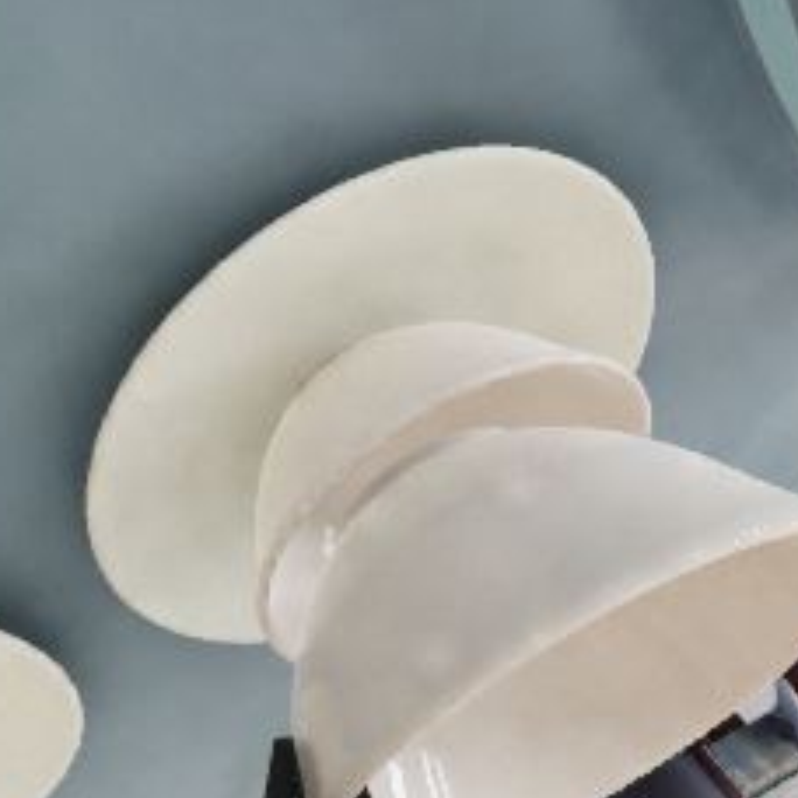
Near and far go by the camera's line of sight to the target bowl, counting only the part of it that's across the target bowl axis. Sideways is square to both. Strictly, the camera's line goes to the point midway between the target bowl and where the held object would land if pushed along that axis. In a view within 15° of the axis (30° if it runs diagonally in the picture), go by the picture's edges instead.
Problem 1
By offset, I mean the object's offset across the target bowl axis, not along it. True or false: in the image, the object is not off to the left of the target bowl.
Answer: False
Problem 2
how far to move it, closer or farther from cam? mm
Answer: farther, 27.1 mm
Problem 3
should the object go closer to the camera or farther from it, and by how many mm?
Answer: farther from the camera, 27.1 mm
